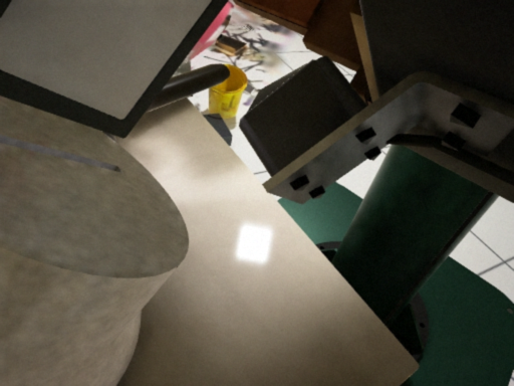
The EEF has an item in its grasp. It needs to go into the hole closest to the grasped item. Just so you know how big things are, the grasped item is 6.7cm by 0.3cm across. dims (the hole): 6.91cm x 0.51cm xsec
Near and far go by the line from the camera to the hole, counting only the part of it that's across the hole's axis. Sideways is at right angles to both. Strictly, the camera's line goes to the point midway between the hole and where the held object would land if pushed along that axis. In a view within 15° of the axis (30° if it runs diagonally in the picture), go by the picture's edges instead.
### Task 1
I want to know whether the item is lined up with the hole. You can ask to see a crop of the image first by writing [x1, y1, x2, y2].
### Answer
[0, 0, 300, 300]
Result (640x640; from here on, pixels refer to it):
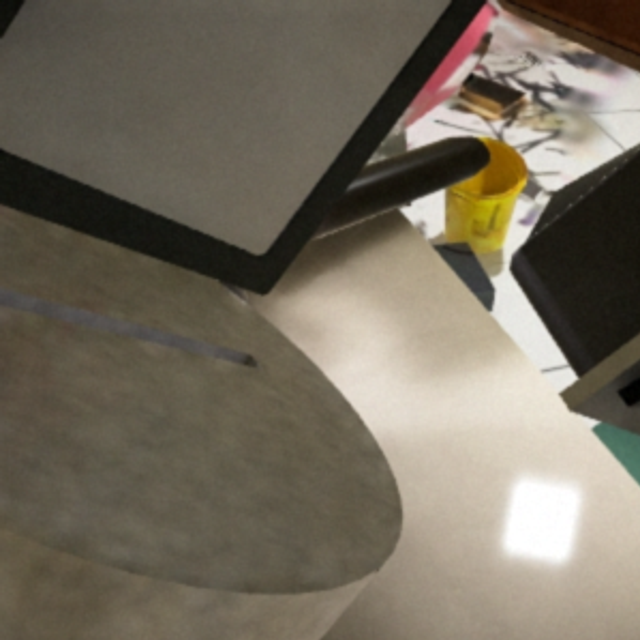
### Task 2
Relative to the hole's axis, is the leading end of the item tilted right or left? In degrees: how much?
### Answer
0°
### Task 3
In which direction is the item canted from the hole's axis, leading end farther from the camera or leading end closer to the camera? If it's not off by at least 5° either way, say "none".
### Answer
none
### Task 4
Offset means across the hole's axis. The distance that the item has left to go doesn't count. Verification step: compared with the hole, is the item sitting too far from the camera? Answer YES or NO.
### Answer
NO
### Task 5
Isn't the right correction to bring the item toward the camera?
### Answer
No
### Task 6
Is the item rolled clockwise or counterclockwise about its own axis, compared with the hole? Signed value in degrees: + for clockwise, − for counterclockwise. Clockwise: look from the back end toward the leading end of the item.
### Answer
-1
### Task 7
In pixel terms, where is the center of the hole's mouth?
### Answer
(110,324)
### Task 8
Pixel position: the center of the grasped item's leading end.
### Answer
(108,239)
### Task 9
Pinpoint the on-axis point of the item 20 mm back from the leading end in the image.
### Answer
(183,132)
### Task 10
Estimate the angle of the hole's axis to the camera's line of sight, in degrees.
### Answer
68
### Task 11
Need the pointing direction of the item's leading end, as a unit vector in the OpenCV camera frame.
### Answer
[-0.64, 0.75, 0.16]
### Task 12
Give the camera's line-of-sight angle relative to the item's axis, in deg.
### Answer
72
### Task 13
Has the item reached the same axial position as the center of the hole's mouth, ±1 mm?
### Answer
no
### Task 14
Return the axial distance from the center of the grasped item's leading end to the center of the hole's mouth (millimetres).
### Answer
14.5
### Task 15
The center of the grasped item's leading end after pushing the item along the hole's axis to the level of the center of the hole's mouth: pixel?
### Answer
(56,313)
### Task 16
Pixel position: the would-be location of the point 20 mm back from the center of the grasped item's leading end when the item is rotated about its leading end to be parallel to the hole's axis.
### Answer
(183,132)
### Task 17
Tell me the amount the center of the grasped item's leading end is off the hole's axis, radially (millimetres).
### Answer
10.0
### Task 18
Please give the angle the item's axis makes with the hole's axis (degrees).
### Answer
0
